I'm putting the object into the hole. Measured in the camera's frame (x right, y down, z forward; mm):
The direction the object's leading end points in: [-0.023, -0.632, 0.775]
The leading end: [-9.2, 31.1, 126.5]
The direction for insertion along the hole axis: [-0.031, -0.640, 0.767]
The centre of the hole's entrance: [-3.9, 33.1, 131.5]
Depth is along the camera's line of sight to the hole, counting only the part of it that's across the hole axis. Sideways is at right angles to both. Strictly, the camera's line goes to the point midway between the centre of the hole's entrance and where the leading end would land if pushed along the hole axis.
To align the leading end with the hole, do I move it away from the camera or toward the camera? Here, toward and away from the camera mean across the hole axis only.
away

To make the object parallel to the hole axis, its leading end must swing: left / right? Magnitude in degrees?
0.5 degrees left

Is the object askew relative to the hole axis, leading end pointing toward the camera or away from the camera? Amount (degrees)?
0.6 degrees away

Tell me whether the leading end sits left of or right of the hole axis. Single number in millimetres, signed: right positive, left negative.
-5.5
